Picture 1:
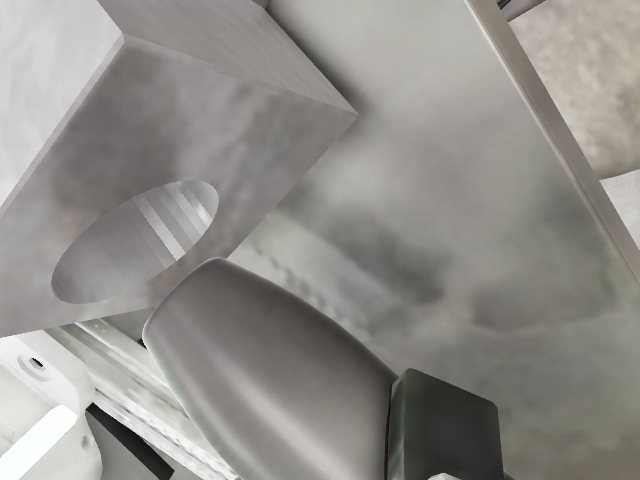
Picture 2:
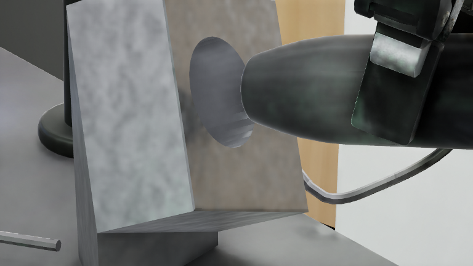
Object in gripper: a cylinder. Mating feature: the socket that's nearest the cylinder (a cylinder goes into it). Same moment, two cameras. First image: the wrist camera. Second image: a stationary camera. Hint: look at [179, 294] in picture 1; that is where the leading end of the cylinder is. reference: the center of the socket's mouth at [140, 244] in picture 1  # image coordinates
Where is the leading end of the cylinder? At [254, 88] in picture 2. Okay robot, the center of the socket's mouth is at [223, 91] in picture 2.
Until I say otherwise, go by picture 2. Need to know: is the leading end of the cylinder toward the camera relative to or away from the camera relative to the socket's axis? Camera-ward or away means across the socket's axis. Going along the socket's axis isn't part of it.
Toward
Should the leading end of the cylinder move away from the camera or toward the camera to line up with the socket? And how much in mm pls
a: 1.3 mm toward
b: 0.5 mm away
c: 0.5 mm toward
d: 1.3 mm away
d
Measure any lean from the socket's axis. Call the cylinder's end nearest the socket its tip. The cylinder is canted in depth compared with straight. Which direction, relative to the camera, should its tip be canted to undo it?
Away from the camera
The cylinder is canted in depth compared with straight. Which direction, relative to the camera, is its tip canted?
Toward the camera
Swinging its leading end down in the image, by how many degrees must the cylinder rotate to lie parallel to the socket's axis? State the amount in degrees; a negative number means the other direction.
14
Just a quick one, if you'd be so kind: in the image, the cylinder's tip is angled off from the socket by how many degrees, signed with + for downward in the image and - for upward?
-14°
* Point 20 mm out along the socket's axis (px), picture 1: [189, 313]
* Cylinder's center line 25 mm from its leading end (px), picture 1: [261, 370]
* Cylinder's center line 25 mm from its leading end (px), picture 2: [316, 89]
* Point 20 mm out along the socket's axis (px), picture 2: [268, 79]
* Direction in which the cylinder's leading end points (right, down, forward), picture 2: [-0.87, -0.02, 0.49]
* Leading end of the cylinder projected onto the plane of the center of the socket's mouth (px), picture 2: [223, 97]
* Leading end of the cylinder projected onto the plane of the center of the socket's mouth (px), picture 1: [145, 246]
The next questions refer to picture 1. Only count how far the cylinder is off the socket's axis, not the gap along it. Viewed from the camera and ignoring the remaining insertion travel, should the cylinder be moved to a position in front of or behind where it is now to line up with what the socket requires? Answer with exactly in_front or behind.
in_front
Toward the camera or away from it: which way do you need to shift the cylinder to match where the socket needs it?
Toward
